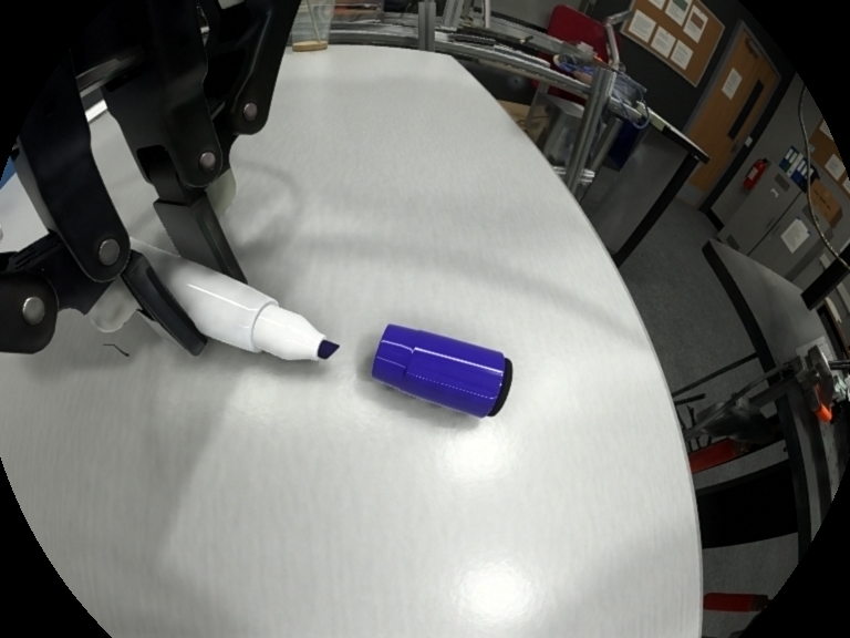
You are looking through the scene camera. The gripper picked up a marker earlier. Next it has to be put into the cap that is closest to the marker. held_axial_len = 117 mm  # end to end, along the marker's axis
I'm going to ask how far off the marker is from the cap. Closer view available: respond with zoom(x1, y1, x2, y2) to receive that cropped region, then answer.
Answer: zoom(210, 230, 440, 460)
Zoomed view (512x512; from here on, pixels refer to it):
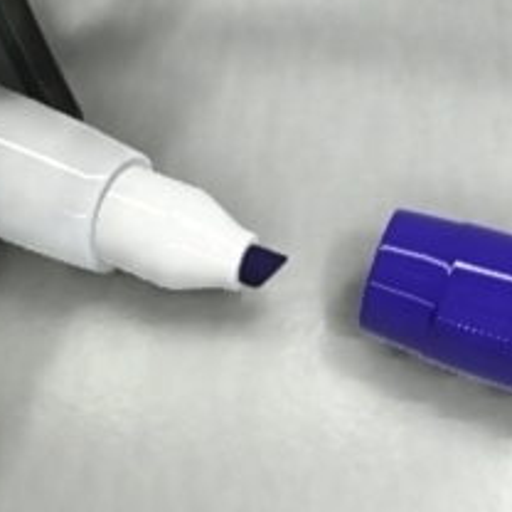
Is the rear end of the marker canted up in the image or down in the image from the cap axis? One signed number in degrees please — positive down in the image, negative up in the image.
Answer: -1
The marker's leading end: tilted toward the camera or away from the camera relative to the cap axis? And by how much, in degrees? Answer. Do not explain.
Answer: 0°
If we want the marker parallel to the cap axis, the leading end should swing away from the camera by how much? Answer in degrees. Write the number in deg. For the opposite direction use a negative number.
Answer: 0
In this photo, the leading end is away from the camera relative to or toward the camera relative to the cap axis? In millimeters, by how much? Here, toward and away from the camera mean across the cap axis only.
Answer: Can't tell exactly from this view: somewhere between 5 mm toward and 6 mm away. A closer look or another angle would help.
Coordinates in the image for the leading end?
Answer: [285, 269]
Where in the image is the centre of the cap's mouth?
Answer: [378, 268]
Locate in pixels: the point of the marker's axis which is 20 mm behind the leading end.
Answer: [135, 211]
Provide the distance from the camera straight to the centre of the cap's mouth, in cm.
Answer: 7.8 cm
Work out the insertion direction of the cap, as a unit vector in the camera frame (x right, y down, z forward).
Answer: [0.95, 0.31, 0.00]
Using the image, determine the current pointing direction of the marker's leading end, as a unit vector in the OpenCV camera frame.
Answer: [0.95, 0.32, 0.00]
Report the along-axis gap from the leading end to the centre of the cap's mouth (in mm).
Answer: 10
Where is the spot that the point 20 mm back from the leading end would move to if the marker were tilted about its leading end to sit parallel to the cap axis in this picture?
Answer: [134, 213]
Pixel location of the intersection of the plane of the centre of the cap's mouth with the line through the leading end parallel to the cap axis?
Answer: [366, 297]
